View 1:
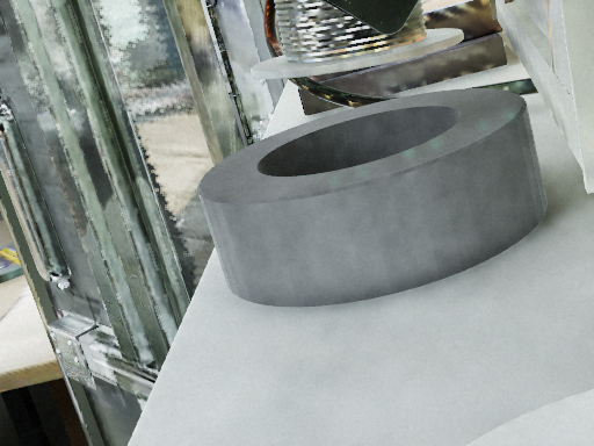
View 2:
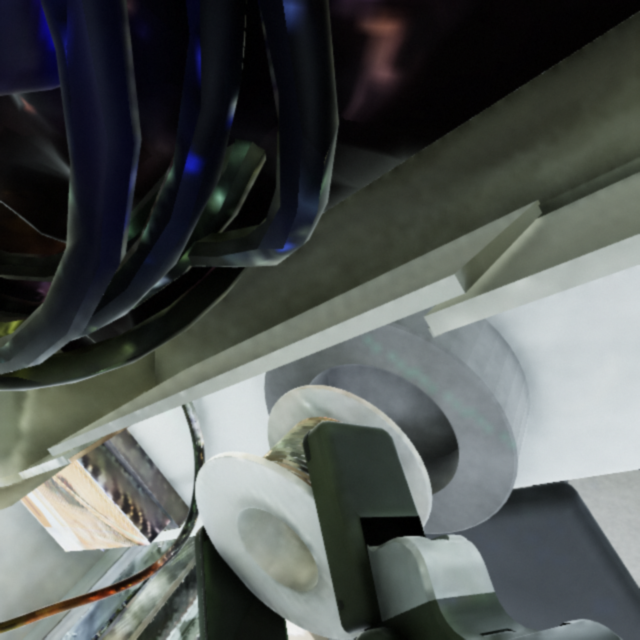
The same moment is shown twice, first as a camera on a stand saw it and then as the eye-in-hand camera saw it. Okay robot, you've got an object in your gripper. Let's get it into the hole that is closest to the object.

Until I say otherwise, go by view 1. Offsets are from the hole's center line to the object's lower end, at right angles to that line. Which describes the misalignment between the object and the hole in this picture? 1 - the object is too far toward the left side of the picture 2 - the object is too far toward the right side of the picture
2
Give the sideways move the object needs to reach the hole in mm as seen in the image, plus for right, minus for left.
-5 mm
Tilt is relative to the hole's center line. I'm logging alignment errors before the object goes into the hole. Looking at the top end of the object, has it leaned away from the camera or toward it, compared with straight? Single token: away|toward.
away
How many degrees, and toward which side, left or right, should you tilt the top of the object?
5.1 degrees, left
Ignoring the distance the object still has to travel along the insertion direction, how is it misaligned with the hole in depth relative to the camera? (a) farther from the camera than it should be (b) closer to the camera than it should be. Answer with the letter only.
b
